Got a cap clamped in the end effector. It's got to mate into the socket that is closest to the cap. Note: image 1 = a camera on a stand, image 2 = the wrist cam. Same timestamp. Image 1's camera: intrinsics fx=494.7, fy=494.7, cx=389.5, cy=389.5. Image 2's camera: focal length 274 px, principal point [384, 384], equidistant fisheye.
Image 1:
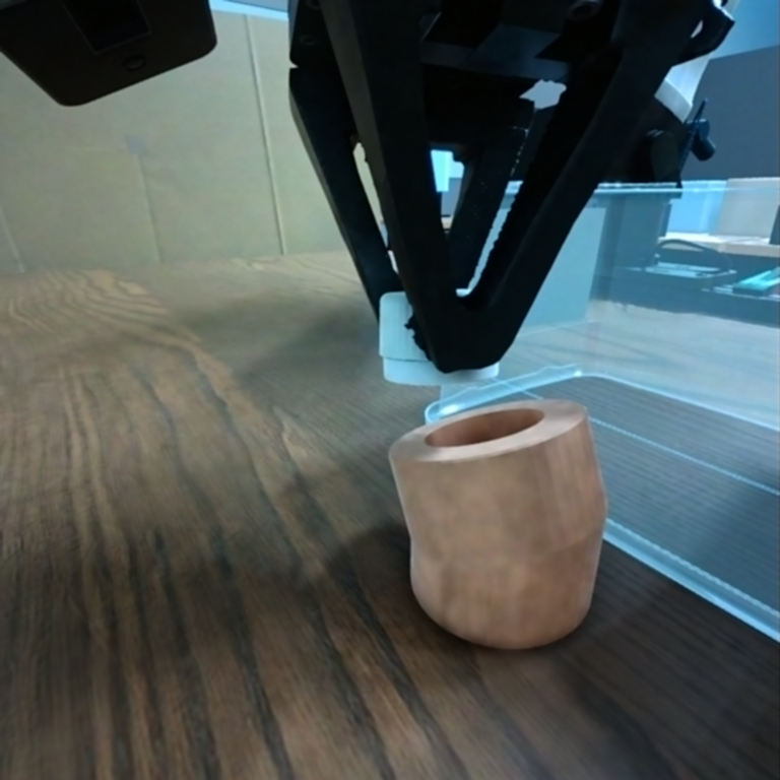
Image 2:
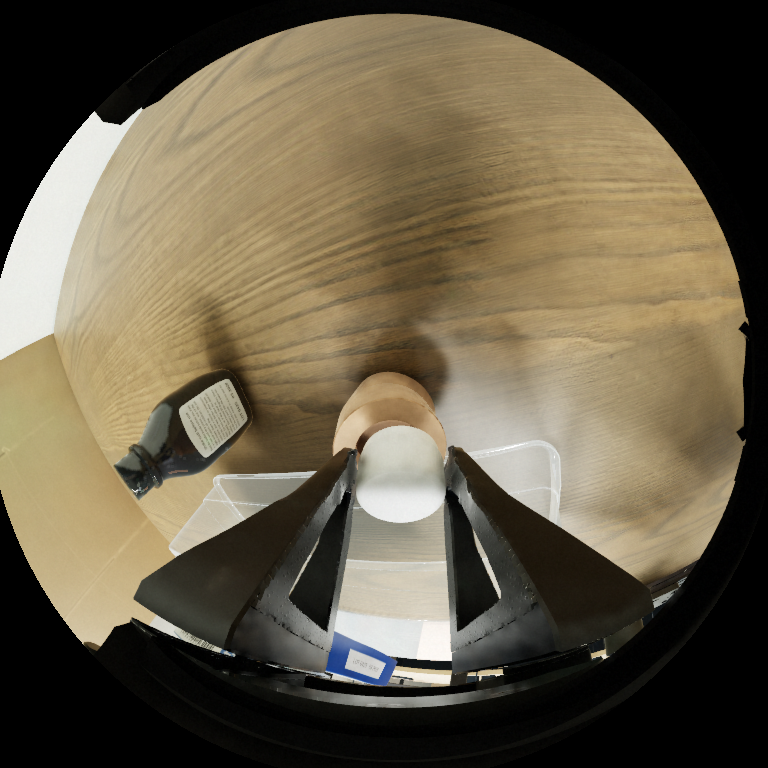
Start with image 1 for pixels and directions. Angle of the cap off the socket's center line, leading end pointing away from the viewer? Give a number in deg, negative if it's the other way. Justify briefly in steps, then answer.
If it were straight, the cap would be seen about 84° from end-on
It's seen about 81° from end-on
Its back end leans 84 - 81 = 3° toward the viewer, so its leading end points away from the viewer
=> 3
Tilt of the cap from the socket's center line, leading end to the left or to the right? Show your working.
Leading end at [440, 375]
10 mm back along its center line: [439, 336]
If it were straight, that would be at [431, 337]
The difference has a component of 8.8 px to the right
At about 3.96 px/mm, that's 8.8 / 3.96 = 2.2 mm
Its back end leans asin(2.2 / 10) = 13° that way, so its leading end points to the left
=> Left
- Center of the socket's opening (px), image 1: [482, 426]
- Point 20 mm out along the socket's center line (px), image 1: [464, 351]
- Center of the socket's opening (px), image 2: [390, 453]
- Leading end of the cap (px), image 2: [400, 456]
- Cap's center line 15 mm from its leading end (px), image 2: [400, 485]
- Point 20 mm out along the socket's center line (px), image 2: [395, 478]
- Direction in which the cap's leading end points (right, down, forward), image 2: [0.04, -0.43, 0.90]
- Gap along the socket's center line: 15.5 mm
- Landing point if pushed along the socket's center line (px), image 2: [396, 438]
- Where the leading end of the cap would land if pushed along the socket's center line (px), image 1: [455, 433]
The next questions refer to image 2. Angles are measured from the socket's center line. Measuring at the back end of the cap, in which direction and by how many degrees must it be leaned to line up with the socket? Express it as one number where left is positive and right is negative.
-9°
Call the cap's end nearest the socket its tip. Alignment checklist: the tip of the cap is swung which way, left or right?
right
